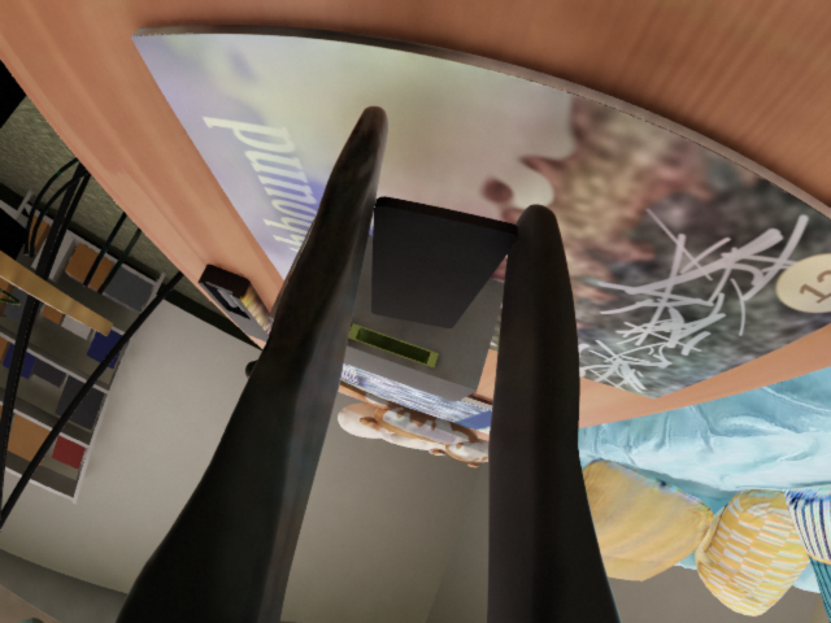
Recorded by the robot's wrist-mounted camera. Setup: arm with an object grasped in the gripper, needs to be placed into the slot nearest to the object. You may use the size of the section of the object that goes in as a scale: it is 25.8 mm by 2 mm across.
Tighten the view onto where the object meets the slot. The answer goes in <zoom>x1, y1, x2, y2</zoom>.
<zoom>300, 190, 560, 450</zoom>
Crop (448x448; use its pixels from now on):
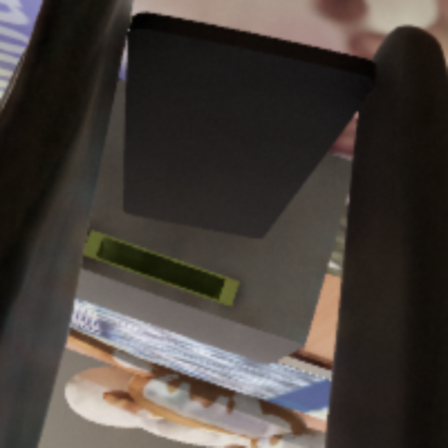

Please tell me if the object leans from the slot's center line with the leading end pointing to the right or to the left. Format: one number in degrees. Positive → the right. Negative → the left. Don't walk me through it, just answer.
1

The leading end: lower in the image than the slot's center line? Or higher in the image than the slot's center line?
higher

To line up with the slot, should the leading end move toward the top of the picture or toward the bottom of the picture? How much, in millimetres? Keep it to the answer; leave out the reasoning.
2 mm down

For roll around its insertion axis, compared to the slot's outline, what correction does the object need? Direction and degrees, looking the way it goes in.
Clockwise 9°

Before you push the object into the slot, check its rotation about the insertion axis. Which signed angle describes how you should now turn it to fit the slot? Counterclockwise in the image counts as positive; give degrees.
-9°

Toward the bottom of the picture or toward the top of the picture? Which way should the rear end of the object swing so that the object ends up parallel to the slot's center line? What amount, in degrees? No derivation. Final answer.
1° up

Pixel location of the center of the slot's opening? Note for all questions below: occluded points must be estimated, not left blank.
(160, 268)

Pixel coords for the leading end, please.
(194, 222)

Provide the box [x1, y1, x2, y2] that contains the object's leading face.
[124, 204, 263, 239]

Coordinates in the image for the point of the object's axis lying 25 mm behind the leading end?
(209, 178)

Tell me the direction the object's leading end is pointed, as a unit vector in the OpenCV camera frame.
[-0.10, 0.28, 0.95]

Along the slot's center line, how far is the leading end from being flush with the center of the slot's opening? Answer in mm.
Unclear when looking along the axis: probably 28 to 46 mm. A look from the side would settle it.

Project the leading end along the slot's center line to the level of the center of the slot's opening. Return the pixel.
(179, 261)
